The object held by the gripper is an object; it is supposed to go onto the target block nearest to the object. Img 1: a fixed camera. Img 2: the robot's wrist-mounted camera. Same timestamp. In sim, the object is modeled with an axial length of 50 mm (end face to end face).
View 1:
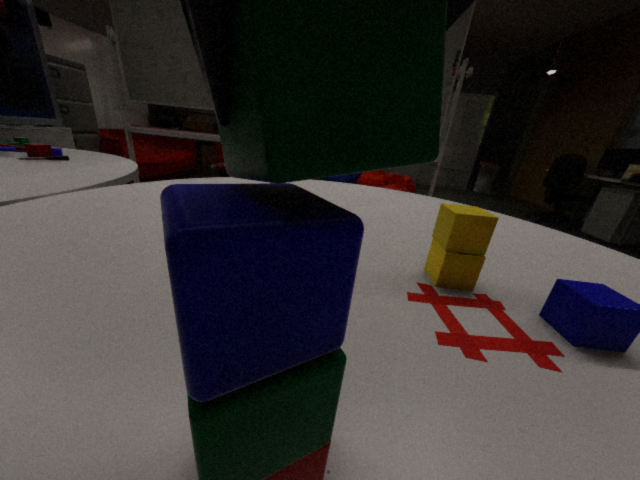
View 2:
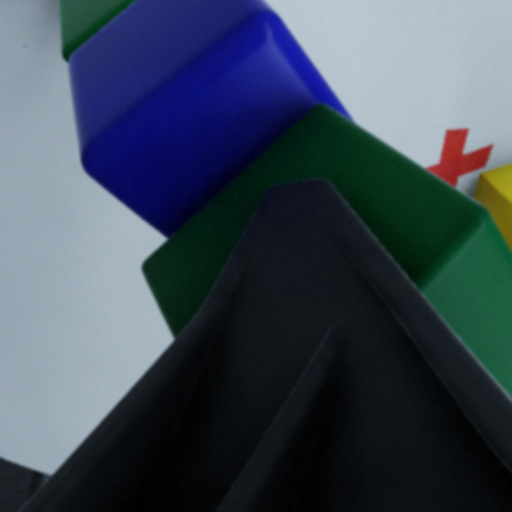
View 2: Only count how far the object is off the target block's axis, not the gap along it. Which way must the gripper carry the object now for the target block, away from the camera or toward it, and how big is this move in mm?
Toward the camera, 20.1 mm.
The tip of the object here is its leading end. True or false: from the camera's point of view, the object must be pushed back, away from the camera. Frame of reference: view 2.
False
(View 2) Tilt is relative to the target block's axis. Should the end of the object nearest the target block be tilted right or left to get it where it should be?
right
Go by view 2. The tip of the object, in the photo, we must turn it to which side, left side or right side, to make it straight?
right
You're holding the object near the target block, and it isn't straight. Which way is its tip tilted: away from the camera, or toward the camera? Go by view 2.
away
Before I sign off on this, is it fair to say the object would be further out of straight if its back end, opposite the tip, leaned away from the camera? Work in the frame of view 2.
No
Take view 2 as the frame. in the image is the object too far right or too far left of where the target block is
too far right
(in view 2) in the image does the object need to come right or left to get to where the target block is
left
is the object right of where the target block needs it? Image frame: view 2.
yes
